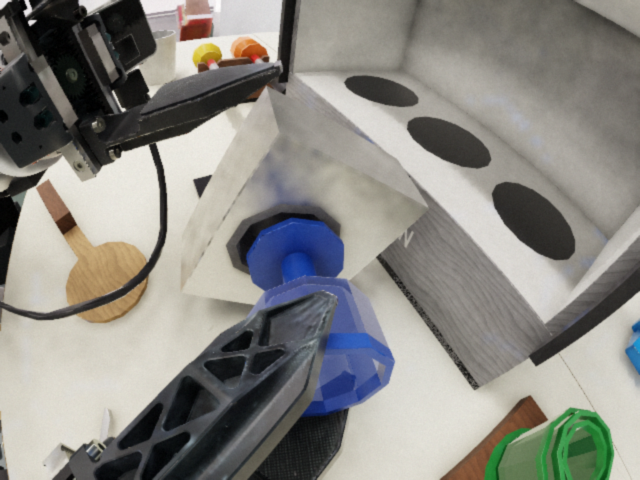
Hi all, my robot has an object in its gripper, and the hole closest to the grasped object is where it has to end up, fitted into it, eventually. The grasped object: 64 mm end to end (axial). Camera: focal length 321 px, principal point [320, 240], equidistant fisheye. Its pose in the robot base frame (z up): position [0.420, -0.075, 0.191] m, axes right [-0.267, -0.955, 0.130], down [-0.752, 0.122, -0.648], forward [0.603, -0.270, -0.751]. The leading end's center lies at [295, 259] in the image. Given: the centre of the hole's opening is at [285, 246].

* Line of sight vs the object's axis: 40°
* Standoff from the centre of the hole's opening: 8 mm
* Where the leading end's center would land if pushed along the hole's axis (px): [292, 245]
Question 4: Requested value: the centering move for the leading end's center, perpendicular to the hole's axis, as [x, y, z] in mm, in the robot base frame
[0.1, 3.5, -0.2]
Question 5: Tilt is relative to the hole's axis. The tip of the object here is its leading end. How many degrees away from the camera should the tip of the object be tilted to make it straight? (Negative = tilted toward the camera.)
-14°
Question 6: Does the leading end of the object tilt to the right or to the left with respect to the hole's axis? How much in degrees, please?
Right, 1°
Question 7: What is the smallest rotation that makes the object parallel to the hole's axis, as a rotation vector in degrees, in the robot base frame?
[0, -14, 4]
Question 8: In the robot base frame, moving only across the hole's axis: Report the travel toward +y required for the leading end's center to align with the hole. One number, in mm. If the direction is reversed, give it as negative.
4
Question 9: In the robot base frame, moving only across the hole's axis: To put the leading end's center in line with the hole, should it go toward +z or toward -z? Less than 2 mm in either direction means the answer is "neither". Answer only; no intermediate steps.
neither
